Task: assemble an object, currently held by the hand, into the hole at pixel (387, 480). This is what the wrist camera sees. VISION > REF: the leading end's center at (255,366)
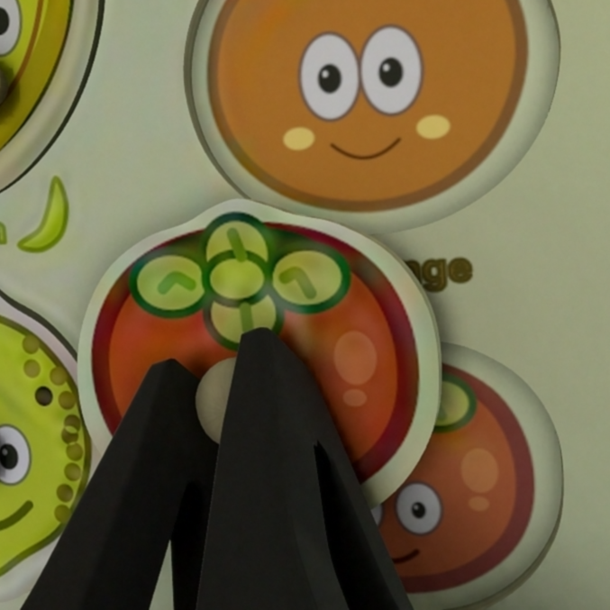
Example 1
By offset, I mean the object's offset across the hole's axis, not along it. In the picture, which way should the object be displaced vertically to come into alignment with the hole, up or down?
Down
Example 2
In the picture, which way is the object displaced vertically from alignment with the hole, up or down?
Up
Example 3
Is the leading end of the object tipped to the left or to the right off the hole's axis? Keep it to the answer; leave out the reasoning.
right
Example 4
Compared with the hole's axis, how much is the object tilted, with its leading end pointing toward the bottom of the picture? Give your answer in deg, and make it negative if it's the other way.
-1
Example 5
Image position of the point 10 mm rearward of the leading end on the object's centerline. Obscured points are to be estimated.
(230,381)
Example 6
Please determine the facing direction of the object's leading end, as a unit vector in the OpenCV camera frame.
[0.25, -0.07, 0.97]
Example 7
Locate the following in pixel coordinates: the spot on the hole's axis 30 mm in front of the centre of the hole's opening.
(356,559)
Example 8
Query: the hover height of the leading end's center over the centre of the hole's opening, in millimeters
16.2
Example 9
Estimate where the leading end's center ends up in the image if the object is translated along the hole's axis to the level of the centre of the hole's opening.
(284,348)
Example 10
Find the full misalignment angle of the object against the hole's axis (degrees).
2
